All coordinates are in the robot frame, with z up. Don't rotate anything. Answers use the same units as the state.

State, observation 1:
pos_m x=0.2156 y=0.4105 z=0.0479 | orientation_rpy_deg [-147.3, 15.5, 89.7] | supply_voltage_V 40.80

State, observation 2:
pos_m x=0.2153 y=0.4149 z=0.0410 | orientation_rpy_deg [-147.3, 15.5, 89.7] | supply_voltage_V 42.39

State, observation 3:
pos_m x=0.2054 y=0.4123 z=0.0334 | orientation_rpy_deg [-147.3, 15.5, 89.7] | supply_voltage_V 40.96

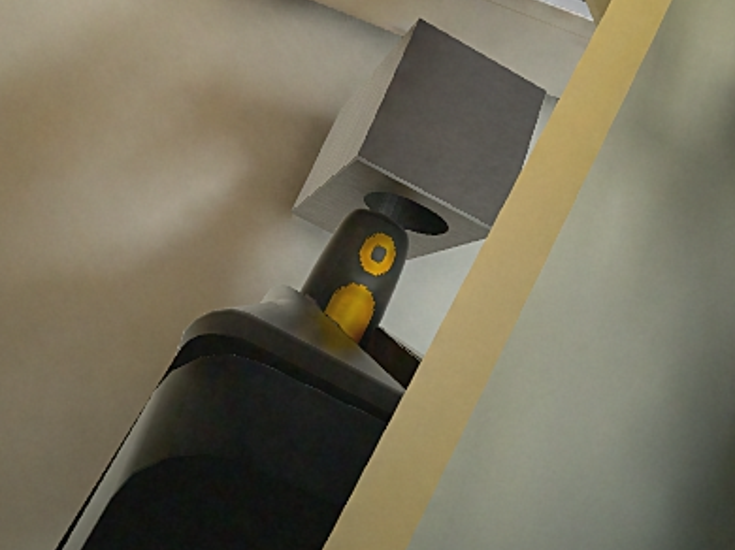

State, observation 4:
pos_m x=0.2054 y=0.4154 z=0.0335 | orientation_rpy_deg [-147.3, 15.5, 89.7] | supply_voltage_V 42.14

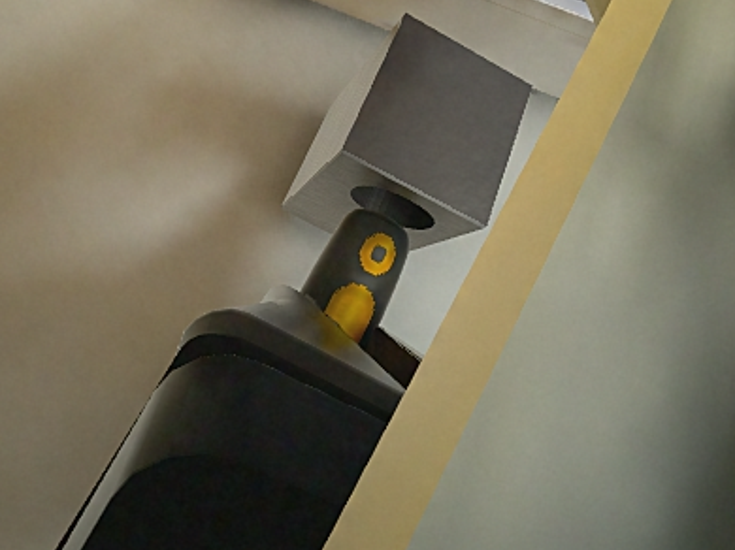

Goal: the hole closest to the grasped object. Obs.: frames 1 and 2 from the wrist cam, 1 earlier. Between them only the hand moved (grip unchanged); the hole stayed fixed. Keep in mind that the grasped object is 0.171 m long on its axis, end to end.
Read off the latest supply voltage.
42.14 V
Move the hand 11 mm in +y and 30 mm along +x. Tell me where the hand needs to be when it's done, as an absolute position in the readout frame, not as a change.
x=0.2354 y=0.4264 z=0.0335
